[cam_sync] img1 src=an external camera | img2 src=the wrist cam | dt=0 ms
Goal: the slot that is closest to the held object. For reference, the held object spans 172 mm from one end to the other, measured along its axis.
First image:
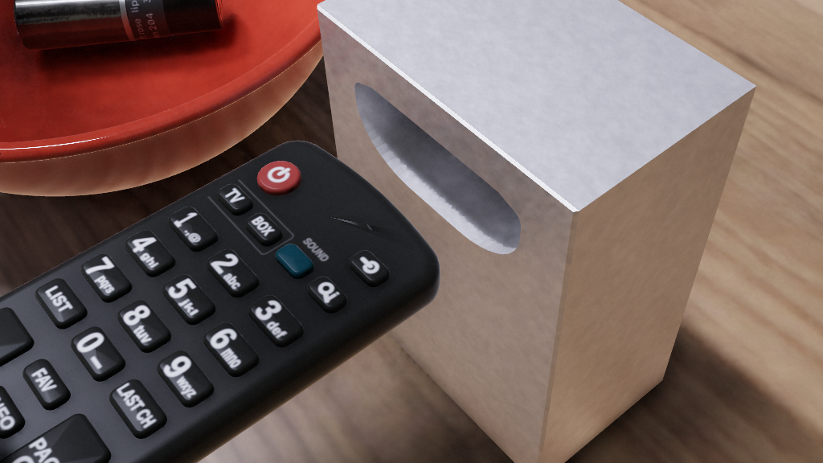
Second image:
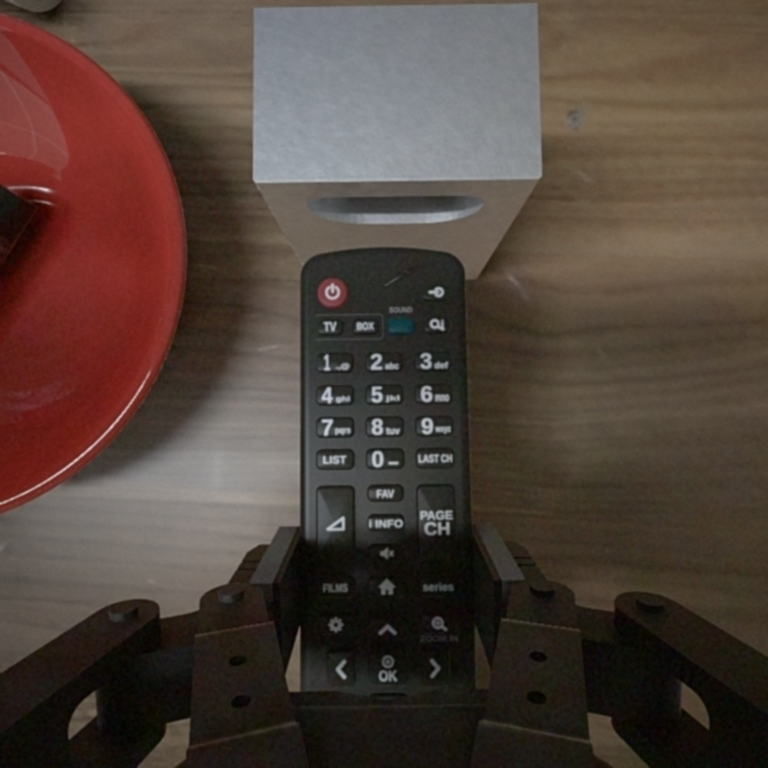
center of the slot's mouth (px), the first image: [432, 174]
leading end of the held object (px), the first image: [383, 209]
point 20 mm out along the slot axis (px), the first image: [345, 229]
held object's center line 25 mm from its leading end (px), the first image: [273, 280]
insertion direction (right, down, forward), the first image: [0.77, -0.51, 0.38]
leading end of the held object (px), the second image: [382, 251]
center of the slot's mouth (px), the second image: [395, 210]
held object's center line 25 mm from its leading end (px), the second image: [383, 340]
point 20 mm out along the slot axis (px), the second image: [395, 284]
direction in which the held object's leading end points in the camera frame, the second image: [-0.01, -1.00, 0.05]
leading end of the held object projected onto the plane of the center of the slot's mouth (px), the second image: [382, 218]
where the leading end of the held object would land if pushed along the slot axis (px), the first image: [421, 184]

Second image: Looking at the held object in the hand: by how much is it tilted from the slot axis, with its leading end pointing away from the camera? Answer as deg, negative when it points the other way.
-0.7

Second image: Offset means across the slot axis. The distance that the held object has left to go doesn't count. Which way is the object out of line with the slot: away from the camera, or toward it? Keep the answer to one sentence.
It is out of line away from the camera.

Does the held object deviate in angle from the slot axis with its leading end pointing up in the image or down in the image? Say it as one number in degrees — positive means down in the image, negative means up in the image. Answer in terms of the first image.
-0.6

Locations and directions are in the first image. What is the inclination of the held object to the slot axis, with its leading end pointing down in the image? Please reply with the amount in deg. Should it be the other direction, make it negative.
-0.6

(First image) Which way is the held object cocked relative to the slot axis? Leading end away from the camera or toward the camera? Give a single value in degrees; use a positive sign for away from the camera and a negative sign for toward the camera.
-0.4
